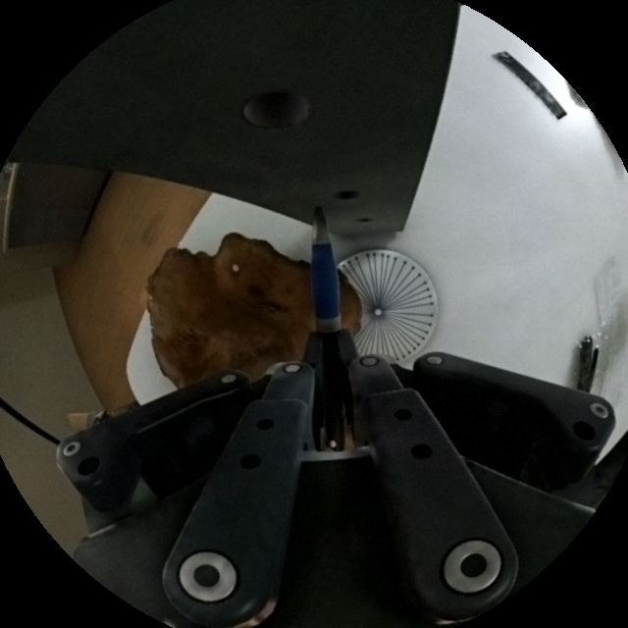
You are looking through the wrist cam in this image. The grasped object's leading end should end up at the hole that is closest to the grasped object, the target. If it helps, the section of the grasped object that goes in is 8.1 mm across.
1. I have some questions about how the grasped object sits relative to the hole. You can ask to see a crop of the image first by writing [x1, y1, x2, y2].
[250, 160, 380, 290]
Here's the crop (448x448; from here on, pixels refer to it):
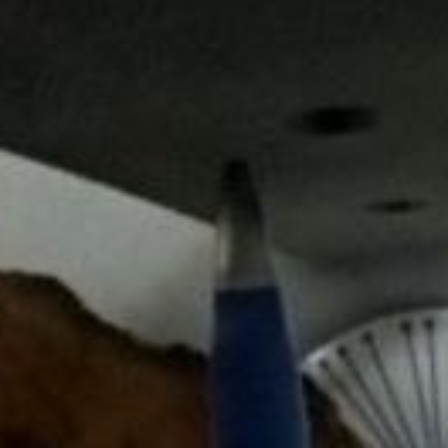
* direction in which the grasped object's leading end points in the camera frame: [-0.09, -0.94, -0.32]
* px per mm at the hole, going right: 9.7
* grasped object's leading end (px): (234, 160)
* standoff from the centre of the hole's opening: 1 mm

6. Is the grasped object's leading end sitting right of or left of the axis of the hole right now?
left
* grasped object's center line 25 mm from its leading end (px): (254, 372)

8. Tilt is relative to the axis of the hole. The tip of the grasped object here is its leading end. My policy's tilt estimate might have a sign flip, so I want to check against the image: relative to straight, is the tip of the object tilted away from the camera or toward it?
The tip is tilted toward the camera.

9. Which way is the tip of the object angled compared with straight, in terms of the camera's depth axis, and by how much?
Toward the camera, 7°
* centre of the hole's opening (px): (335, 121)
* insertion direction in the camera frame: [-0.07, -0.98, -0.20]
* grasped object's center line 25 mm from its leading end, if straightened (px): (251, 374)

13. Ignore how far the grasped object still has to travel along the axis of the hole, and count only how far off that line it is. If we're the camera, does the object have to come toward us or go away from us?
toward us

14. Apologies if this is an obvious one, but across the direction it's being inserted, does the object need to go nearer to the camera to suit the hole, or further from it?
nearer
